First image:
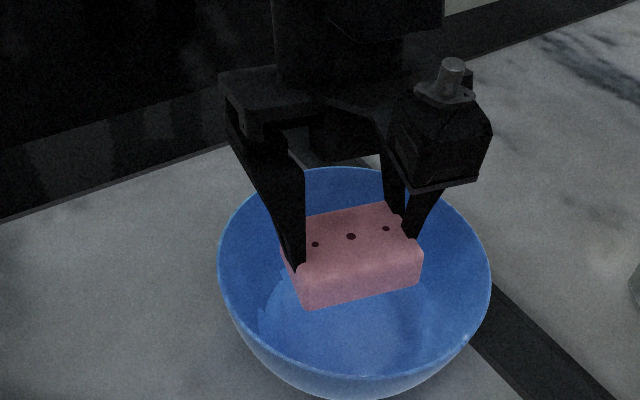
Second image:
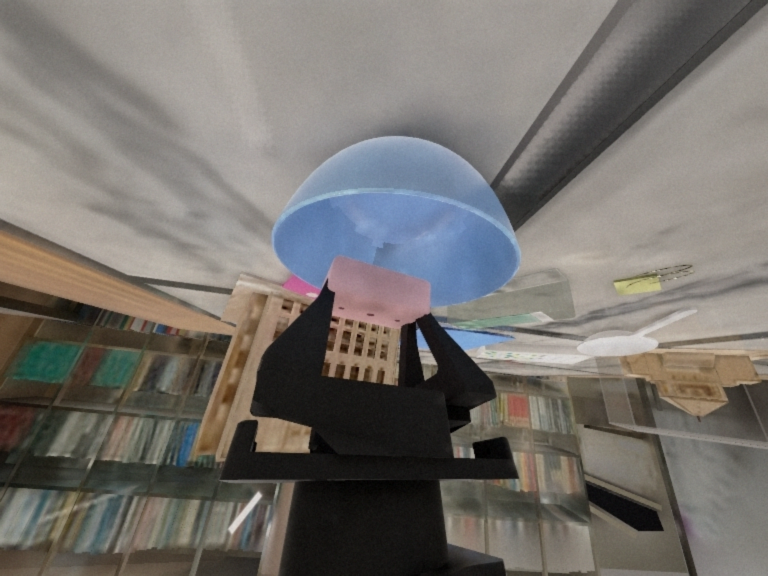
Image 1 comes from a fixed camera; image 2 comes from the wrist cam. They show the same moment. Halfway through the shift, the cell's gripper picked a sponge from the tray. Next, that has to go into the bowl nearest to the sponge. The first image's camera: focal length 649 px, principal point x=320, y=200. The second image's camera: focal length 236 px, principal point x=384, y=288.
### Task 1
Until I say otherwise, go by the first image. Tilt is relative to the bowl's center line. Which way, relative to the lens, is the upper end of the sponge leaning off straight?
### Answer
Away from the lens
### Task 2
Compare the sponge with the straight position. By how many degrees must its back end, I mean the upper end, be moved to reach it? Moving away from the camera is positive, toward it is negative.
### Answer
-3°
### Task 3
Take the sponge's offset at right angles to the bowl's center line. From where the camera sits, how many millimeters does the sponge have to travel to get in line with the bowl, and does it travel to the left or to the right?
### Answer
2.3 mm, to the right
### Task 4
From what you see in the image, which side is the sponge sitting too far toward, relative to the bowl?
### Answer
The left
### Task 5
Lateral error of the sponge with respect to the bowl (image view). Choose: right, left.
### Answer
Left
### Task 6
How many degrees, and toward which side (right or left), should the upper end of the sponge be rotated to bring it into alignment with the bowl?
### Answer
2° to the right
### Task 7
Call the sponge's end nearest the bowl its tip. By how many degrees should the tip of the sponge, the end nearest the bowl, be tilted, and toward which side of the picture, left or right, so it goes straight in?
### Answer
2° to the left
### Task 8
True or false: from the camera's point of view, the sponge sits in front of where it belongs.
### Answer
True
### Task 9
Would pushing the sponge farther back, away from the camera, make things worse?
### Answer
No
